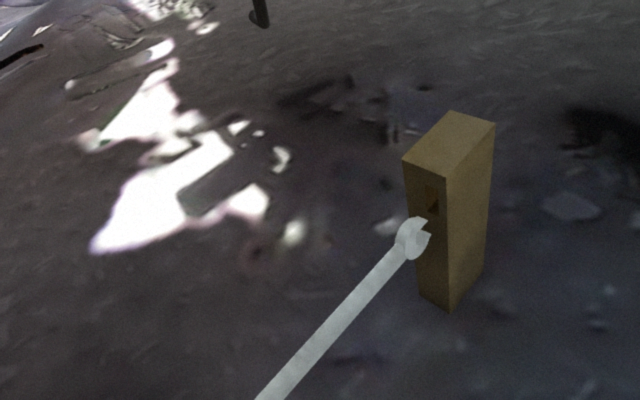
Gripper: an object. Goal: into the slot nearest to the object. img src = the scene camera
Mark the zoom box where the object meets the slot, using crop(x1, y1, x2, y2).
crop(310, 150, 490, 330)
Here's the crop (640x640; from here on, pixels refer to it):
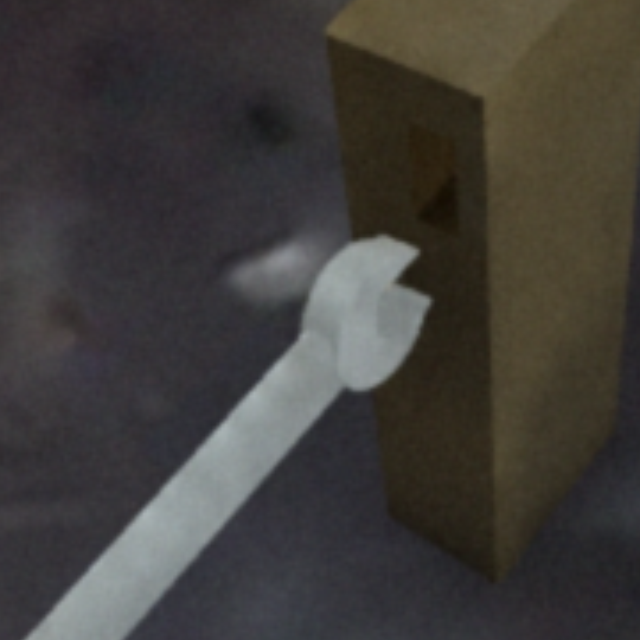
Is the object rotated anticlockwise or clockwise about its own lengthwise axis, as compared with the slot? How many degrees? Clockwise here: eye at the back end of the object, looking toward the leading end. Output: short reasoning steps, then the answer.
Across its leading end, its midline runs from (388, 259) to (427, 275)
Matched to the slot, that would run from (387, 256) to (427, 277)
So it's rolled about 8° anticlockwise
So: Anticlockwise, 8 deg
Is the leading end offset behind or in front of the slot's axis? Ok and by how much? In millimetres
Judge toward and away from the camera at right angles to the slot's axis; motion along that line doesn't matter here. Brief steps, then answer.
Leading end at (407, 266), slot at (433, 181)
Gap along the axis ≈ 7.2 mm
Pushed straight in, it lands at (446, 223)
Its miss has a component of 24.6 px away from the viewer
Scale that way ≈ 4.97 px/mm
Offset = 24.6 / 4.97 = 4.9 mm
So: Behind, 4.9 mm
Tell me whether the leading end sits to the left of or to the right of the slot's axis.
Right
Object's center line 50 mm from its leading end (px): (96, 615)
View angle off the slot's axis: 58 deg
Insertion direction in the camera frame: [0.68, -0.64, 0.37]
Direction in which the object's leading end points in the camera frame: [0.68, -0.63, 0.37]
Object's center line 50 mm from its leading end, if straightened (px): (98, 617)
